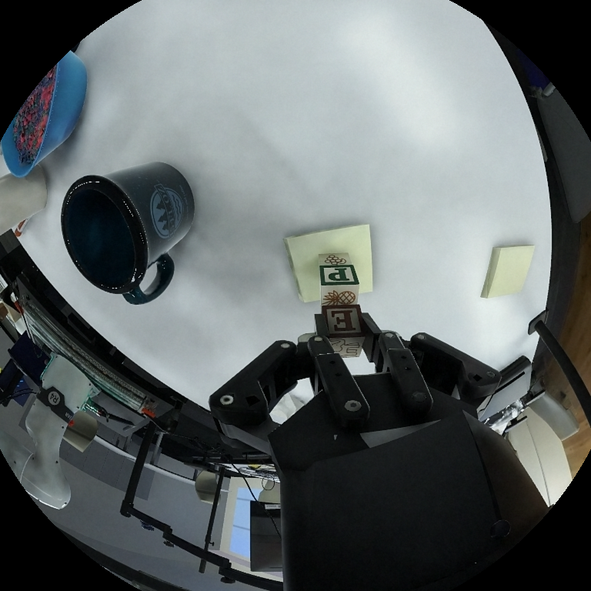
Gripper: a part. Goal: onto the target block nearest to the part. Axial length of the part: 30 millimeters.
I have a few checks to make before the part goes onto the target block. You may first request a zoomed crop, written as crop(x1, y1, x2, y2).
crop(270, 250, 370, 350)
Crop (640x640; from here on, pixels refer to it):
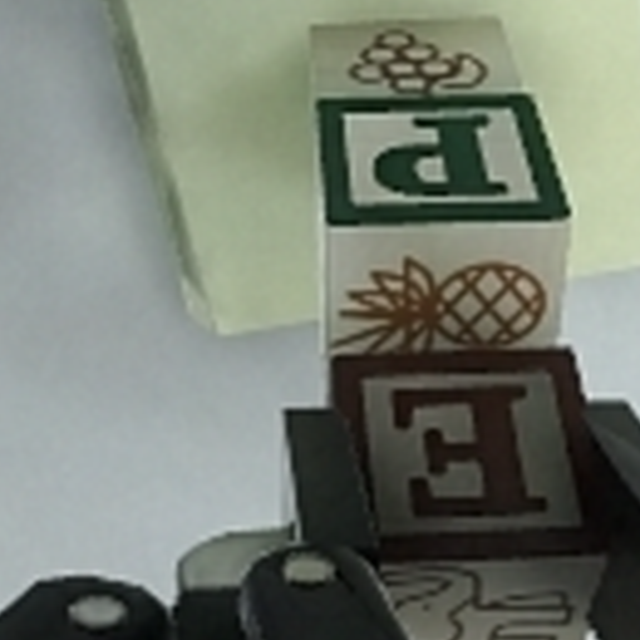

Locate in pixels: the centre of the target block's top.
(445, 317)

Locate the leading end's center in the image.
(442, 427)

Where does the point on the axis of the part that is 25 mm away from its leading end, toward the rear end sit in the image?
(465, 595)

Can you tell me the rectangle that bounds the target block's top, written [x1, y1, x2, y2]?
[323, 213, 574, 412]

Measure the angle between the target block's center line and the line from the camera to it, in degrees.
38°

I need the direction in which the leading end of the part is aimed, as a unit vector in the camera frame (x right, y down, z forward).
[0.01, -0.72, 0.70]

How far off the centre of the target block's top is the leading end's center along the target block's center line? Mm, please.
5 mm

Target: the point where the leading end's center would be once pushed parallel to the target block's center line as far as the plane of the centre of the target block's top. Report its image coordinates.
(438, 399)

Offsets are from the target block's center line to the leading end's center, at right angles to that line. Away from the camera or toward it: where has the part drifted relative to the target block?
Away from it

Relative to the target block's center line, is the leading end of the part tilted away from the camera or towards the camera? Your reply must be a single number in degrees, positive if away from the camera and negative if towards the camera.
-9

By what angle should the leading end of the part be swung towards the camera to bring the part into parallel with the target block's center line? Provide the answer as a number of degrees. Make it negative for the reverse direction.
-9

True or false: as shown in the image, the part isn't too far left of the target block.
False

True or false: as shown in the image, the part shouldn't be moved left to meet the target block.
True

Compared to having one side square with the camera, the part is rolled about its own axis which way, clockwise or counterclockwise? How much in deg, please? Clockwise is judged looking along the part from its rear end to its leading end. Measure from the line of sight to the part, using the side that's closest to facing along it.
Clockwise, 11°

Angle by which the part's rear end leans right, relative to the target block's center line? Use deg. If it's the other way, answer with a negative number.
0
